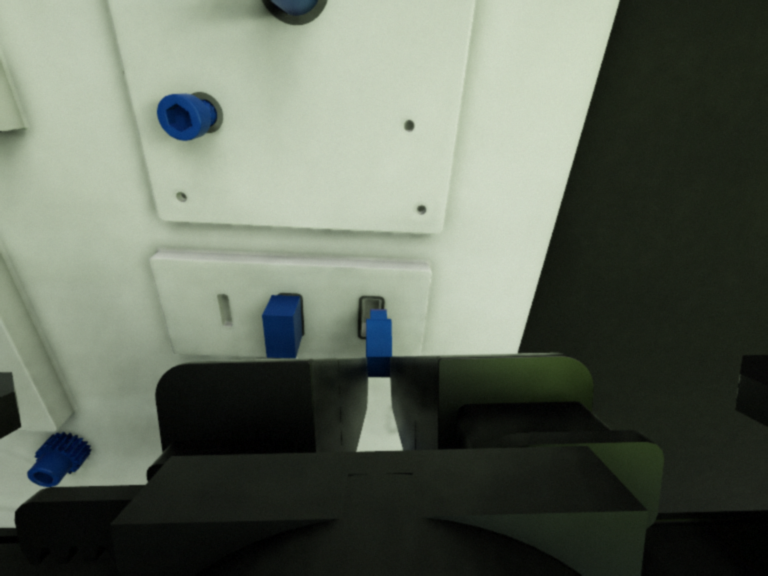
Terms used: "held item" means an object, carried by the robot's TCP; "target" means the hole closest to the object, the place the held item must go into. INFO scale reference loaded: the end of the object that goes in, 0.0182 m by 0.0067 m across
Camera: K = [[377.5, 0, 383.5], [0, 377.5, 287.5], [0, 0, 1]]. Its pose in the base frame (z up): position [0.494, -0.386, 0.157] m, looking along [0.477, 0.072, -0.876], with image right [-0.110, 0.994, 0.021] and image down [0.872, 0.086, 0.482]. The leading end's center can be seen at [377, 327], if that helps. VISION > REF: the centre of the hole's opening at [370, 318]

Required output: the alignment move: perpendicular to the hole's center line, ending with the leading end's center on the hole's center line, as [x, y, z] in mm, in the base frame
[2.1, -2.9, 0.0]
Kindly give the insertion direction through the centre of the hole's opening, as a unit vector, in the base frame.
[0.00, 0.00, -1.00]
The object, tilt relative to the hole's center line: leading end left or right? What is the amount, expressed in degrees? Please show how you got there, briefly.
Leading end at [377, 327]
20 mm back along its center line: [378, 357]
If it were straight, that would be at [378, 357]
The difference has a component of 0.3 px right
At about 2.66 px/mm, that's 0.3 / 2.66 = 0.1 mm
Its back end leans asin(0.1 / 20) = 0° that way
So: 0°
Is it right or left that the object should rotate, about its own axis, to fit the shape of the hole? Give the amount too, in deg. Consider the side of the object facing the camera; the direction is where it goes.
2° right
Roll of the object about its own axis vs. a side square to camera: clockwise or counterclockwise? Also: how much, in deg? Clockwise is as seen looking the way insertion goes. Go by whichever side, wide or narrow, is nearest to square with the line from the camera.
2° clockwise
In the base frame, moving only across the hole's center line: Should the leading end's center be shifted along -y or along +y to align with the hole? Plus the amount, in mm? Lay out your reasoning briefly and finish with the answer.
Move right ≈ -3.1 mm, along [-0.10, 1.00, 0.00]
Move to the far side ≈ 1.8 mm, along [1.00, 0.10, 0.00]
y: -3.1 × 1.0 + 1.8 × 0.1 = -2.9 mm
So: 2.9 mm -y
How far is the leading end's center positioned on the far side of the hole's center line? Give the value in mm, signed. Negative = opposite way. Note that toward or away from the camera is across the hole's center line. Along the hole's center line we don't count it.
-1.8
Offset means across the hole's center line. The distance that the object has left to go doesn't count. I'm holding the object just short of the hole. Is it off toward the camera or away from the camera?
It's off toward the camera.
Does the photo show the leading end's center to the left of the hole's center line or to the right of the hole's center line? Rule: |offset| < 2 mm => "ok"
Right
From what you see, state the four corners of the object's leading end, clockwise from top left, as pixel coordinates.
[370, 309], [386, 309], [385, 345], [369, 344]
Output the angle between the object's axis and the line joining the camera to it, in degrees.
34
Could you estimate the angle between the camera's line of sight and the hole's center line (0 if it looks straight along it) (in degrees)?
33
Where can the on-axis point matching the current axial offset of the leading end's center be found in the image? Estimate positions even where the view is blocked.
[370, 331]
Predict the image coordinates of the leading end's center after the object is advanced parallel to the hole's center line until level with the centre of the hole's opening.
[377, 315]
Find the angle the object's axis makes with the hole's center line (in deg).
1
